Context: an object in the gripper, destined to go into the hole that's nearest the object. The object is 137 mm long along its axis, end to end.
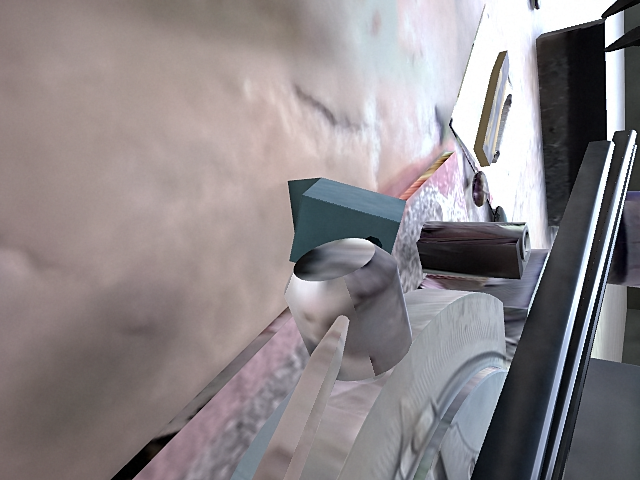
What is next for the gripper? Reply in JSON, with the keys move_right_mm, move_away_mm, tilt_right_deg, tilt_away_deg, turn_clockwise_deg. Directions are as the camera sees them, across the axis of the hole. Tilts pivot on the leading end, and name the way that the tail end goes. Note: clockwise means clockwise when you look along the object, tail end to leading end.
{"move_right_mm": -0.3, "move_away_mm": 2.7, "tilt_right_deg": 1, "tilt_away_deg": -4, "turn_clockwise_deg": 0}
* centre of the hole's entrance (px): [371, 246]
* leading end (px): [343, 320]
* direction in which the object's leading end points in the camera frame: [0.29, -0.41, 0.87]
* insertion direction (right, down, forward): [0.25, -0.35, 0.90]
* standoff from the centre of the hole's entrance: 70.3 mm
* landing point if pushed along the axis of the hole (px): [374, 241]
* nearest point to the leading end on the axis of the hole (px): [339, 326]
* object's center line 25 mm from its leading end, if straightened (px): [323, 370]
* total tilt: 4°
